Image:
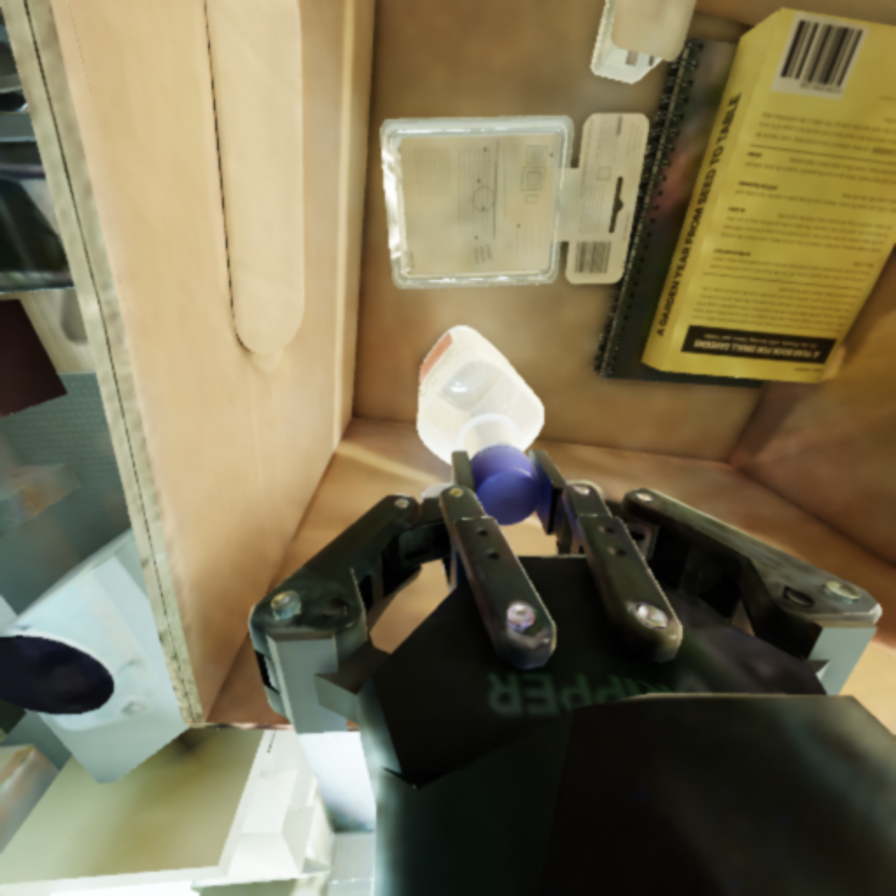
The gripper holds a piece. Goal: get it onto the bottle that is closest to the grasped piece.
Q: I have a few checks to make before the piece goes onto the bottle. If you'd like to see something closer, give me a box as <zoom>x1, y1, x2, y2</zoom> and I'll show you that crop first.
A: <zoom>420, 380, 600, 560</zoom>
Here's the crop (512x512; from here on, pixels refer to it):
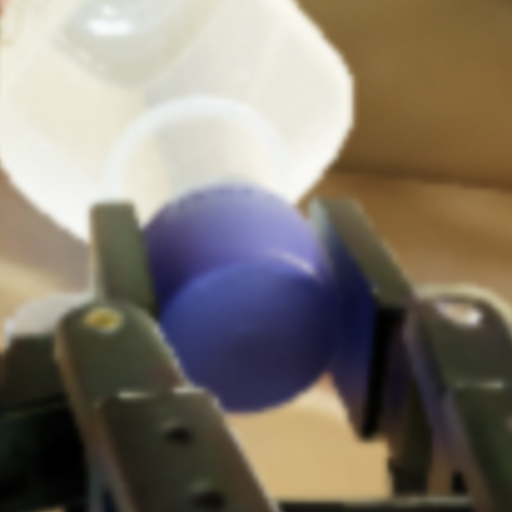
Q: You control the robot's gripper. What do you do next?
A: Shift the piece 3.0 mm nearer to the camera. Then guide it straight on.
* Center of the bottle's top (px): (214, 237)
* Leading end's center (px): (222, 261)
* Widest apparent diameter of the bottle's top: 146 px
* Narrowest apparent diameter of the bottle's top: 125 px
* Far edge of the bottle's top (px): (234, 295)
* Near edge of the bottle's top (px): (193, 176)
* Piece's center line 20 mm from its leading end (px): (243, 332)
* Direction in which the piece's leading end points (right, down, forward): [-0.03, -0.45, 0.89]
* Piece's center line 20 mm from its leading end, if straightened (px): (246, 331)
